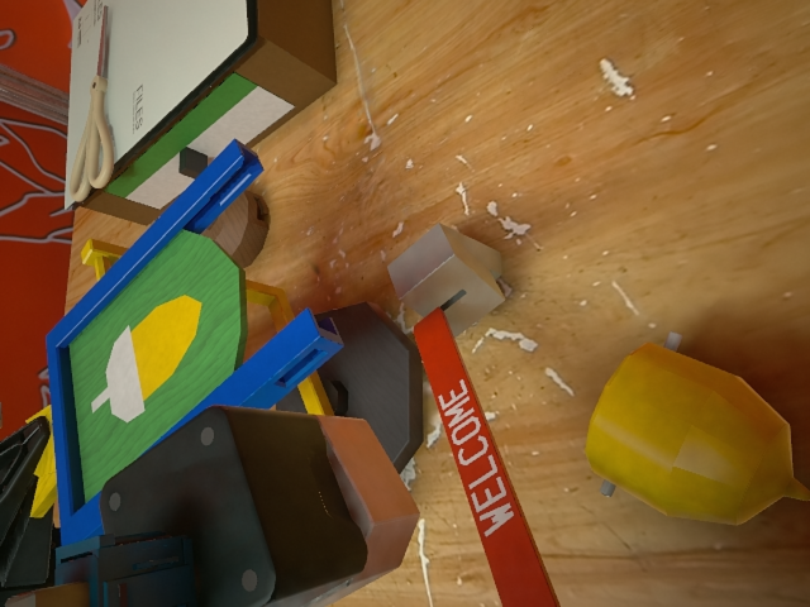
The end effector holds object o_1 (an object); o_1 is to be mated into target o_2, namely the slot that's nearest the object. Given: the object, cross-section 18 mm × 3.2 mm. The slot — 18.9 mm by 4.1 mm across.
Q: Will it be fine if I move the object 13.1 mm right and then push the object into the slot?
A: Yes. It's already straight, so go ahead.

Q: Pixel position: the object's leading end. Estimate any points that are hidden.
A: [426, 316]

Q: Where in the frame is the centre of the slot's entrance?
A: [450, 302]

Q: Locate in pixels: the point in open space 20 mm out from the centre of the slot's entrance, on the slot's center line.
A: [462, 330]

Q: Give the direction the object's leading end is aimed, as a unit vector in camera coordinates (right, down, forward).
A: [-0.22, -0.66, 0.72]

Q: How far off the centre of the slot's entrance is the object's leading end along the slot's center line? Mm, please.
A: 3.1 mm

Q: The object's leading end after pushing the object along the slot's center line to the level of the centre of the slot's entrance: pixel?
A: [424, 312]

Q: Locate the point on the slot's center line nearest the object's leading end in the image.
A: [451, 306]
